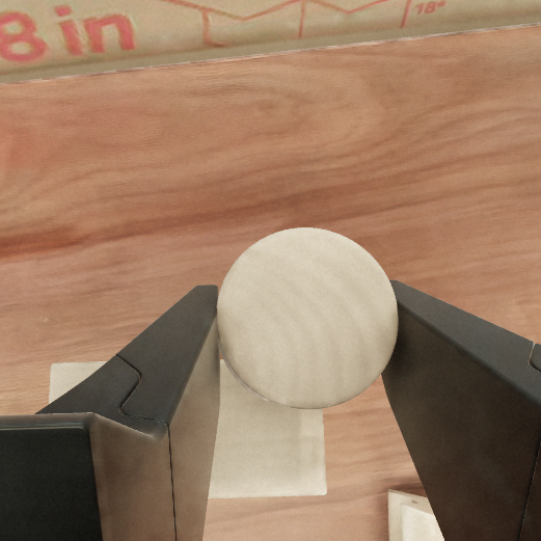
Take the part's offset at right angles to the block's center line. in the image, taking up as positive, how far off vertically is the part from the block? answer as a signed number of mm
+20.0 mm
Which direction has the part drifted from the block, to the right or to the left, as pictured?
It has drifted to the right.
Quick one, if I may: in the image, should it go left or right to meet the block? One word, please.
left
